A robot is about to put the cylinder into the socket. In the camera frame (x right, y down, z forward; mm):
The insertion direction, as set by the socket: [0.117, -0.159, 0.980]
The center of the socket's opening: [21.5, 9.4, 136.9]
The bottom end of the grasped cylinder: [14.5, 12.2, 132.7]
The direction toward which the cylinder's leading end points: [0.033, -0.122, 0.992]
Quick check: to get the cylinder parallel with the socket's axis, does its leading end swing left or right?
right
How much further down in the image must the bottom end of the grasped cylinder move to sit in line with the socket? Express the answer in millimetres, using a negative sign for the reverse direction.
-2.1
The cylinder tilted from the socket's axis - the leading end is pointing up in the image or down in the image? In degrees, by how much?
2 deg down
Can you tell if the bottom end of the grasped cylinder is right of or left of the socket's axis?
left
